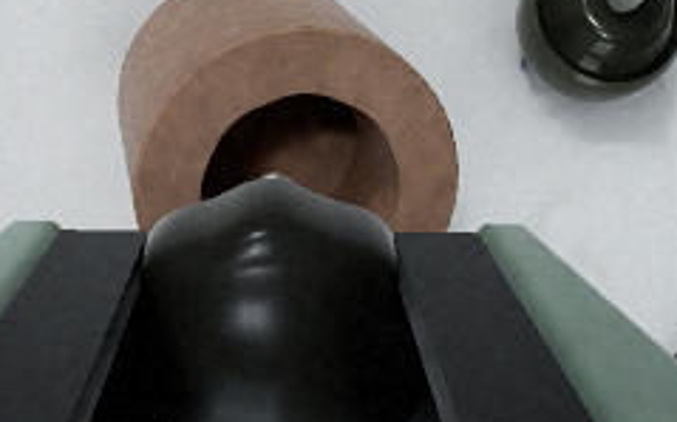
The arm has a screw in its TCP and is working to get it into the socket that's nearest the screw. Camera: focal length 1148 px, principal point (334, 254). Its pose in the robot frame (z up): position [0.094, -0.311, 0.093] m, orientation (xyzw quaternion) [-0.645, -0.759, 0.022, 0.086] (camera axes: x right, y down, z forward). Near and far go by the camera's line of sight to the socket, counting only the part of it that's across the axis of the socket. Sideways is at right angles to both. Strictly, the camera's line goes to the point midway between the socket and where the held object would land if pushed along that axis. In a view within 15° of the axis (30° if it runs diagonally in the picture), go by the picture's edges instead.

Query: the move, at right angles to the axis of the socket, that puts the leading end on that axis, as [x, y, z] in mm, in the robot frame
[0.7, 4.6, -1.5]
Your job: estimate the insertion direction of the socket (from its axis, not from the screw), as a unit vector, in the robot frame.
[-0.48, -0.21, -0.85]
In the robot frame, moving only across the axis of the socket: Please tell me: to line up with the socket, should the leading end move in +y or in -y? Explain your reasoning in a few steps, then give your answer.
Move right ≈ 3.0 mm, along [-0.60, 0.79, 0.15]
Move away from the camera ≈ 3.9 mm, along [0.64, 0.58, -0.51]
y: 3.0 × 0.79 + 3.9 × 0.58 = 4.6 mm
=> +y
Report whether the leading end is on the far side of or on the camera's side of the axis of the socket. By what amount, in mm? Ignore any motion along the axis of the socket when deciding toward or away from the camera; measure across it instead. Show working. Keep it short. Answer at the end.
Leading end at (273, 197), socket at (301, 193)
Gap along the axis ≈ 6.6 mm
Pushed straight in, it lands at (263, 177)
Its miss has a component of 31.3 px towards the camera
Scale that way ≈ 8.09 px/mm
Offset = 31.3 / 8.09 = 3.9 mm
=> 3.9 mm to the camera's side
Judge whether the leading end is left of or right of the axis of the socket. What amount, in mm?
3.0 mm left
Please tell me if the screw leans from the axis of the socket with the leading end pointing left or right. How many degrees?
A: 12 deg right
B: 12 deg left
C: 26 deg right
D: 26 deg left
A
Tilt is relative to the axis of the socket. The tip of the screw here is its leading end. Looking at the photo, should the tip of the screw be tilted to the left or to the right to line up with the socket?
To the left.
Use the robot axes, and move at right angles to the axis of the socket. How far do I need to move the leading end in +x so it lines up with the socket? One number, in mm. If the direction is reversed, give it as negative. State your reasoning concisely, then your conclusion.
Move right ≈ 3.0 mm, along [-0.60, 0.79, 0.15]
Move away from the camera ≈ 3.9 mm, along [0.64, 0.58, -0.51]
x: 3.0 × -0.6 + 3.9 × 0.64 = 0.7 mm
=> +0.7
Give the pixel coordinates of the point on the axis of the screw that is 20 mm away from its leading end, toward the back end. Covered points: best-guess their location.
(272, 289)
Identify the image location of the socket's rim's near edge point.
(255, 106)
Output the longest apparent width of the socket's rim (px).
203
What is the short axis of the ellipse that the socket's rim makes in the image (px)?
185
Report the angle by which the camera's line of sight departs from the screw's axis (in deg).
26
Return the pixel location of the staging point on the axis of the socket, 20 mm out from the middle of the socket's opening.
(340, 260)
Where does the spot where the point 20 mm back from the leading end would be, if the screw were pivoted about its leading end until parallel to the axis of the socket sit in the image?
(310, 270)
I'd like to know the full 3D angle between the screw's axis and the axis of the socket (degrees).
12
